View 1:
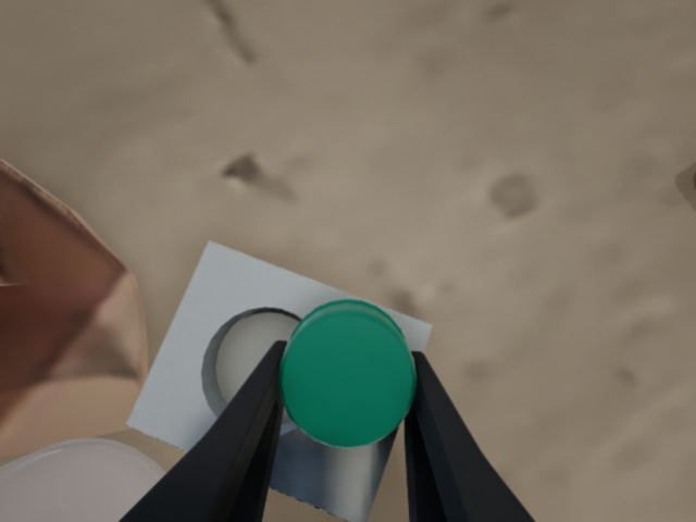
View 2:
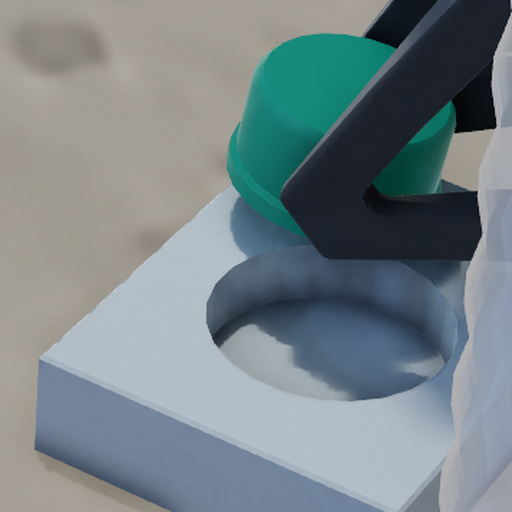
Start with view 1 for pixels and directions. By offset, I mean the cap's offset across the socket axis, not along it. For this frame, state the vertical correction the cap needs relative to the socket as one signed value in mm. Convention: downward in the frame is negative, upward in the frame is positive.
-5 mm
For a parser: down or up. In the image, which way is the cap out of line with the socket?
up
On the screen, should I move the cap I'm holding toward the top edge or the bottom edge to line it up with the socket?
bottom
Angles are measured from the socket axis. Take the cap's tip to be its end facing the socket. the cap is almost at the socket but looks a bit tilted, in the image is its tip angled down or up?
its tip is angled up.
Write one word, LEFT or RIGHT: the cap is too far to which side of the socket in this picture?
RIGHT
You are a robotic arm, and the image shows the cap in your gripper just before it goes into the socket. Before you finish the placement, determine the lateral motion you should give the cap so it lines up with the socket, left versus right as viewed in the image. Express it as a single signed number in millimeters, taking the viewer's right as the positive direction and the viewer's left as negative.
-28 mm
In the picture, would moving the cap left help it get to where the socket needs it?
Yes
